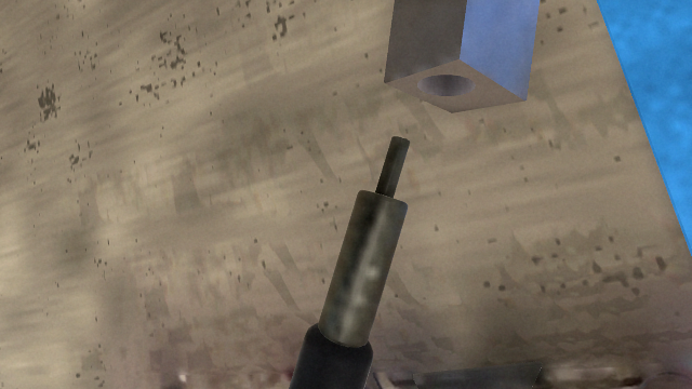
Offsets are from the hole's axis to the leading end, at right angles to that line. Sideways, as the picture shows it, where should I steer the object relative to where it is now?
Further right

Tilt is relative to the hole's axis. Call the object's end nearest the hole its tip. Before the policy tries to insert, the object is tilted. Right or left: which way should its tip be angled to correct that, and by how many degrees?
Left, 9 degrees

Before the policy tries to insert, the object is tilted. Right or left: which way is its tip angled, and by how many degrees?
Right, 9 degrees

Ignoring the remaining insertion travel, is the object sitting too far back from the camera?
No.

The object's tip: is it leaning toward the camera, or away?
away
